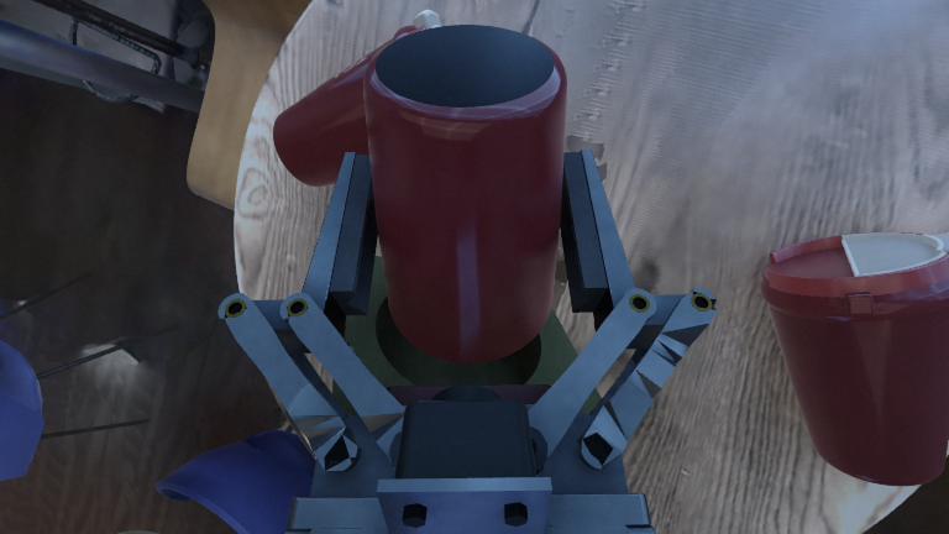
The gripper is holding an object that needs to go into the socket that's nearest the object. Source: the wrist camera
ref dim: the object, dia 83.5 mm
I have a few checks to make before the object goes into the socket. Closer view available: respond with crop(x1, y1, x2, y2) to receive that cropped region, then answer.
crop(230, 0, 710, 480)
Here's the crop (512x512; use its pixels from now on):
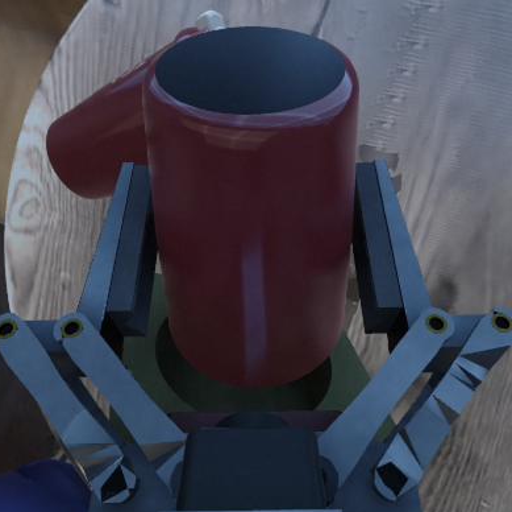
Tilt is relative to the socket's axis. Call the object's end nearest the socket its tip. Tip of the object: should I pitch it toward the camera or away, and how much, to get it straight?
Toward, 16.5°
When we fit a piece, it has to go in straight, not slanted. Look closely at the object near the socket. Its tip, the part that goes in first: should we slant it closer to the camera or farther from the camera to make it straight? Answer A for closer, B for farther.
A
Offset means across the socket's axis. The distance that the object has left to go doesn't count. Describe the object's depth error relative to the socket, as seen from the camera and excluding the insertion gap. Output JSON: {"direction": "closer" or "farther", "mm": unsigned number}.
{"direction": "farther", "mm": 7.9}
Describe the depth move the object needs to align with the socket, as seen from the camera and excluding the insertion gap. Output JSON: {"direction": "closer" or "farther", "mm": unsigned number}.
{"direction": "closer", "mm": 7.9}
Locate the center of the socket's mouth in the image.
(246, 349)
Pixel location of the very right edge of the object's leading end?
(343, 322)
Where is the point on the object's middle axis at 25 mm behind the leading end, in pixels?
(255, 272)
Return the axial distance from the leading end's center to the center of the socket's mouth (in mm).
21.4 mm
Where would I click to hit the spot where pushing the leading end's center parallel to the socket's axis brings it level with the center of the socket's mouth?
(247, 338)
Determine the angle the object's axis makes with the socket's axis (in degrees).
19.2°
